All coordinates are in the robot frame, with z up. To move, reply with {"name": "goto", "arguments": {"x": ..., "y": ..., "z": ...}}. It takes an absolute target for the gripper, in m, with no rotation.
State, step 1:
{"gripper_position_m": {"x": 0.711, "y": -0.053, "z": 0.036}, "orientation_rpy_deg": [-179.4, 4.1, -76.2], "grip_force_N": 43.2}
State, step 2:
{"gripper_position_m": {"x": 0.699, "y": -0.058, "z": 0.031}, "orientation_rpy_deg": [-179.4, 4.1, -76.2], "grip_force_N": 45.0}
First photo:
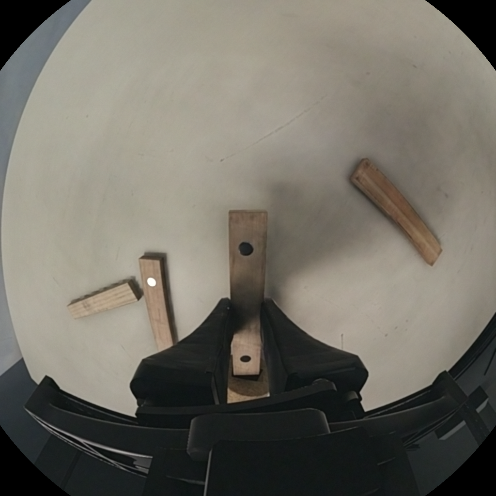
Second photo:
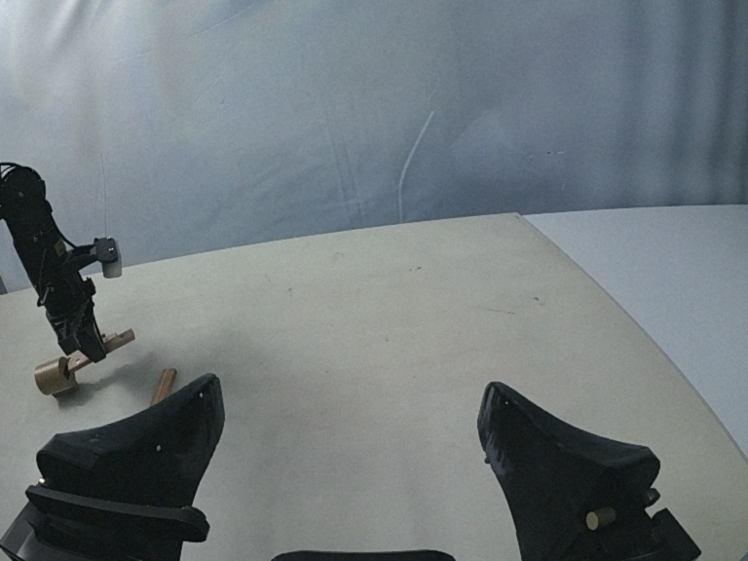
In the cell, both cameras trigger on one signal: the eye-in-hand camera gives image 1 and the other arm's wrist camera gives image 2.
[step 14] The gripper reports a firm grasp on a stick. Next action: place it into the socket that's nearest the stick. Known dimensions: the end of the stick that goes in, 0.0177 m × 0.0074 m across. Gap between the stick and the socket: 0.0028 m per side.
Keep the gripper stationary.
{"name": "goto", "arguments": {"x": 0.699, "y": -0.058, "z": 0.031}}
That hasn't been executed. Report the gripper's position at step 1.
{"x": 0.711, "y": -0.053, "z": 0.036}
